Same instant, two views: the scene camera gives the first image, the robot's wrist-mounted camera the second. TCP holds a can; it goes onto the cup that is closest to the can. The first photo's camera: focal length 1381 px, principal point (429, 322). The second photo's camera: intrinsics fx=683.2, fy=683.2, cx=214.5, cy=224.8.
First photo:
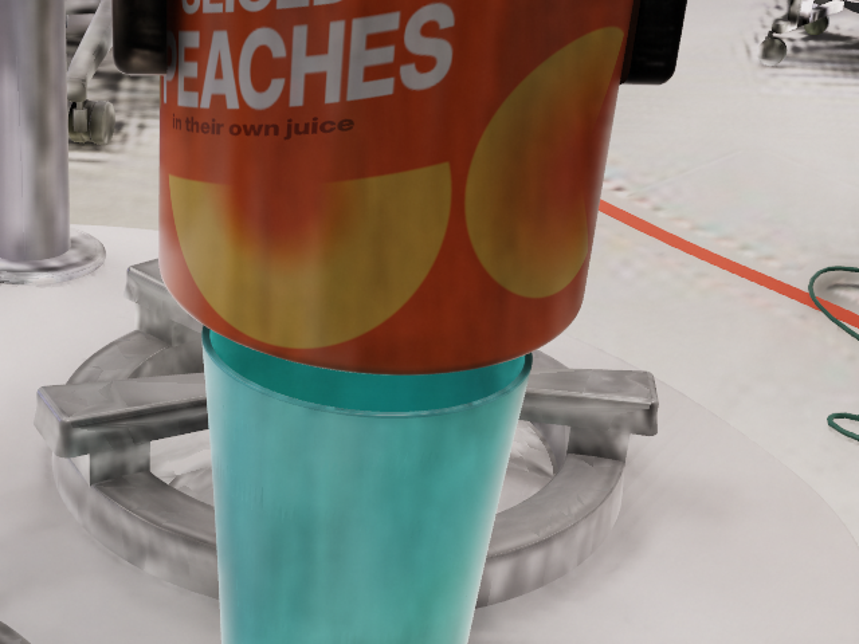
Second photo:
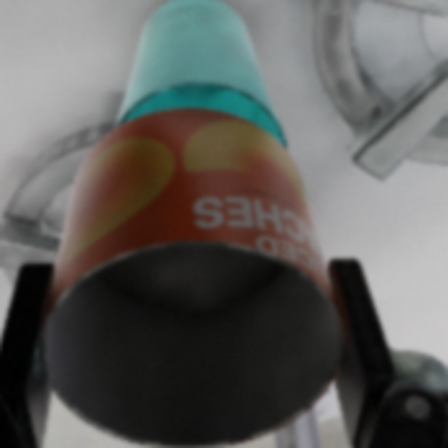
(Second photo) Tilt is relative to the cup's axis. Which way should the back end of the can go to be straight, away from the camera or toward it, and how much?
Away from the camera, 4 degrees.
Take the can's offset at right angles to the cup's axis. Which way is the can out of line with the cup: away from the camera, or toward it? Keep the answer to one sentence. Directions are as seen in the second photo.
It is out of line away from the camera.
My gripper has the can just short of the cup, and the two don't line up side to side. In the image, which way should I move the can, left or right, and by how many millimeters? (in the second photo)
Right, 3 mm
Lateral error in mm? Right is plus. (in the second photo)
-3 mm
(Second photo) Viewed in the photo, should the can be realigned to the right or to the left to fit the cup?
Right
